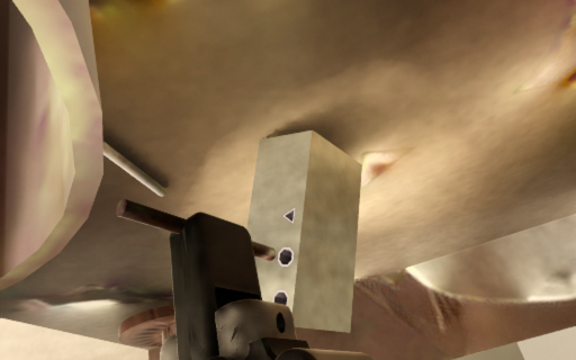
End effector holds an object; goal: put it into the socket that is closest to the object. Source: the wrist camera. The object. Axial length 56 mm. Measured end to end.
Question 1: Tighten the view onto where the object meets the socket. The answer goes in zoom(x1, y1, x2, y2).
zoom(220, 200, 340, 320)
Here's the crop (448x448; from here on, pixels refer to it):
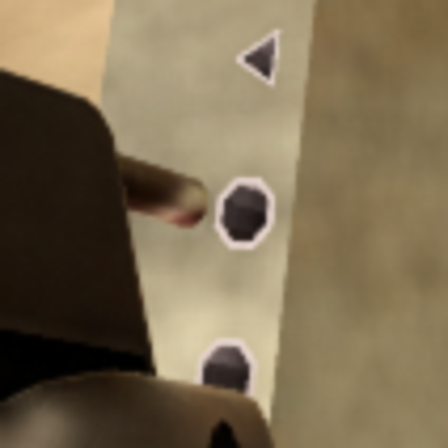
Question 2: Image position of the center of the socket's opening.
(244, 212)
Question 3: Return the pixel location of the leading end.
(190, 203)
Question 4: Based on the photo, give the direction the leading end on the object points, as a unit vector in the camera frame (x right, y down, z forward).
[0.61, 0.32, 0.72]
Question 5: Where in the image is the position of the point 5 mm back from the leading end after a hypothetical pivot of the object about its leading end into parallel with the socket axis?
(153, 192)
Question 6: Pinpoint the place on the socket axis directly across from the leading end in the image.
(151, 185)
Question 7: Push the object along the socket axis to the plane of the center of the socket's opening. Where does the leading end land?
(282, 230)
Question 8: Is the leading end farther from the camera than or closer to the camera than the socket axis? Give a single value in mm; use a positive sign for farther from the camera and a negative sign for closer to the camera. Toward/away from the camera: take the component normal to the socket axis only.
-5
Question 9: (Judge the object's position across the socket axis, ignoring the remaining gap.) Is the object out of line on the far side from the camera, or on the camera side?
On the camera side, 5 mm.
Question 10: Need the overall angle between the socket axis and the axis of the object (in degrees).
2 degrees
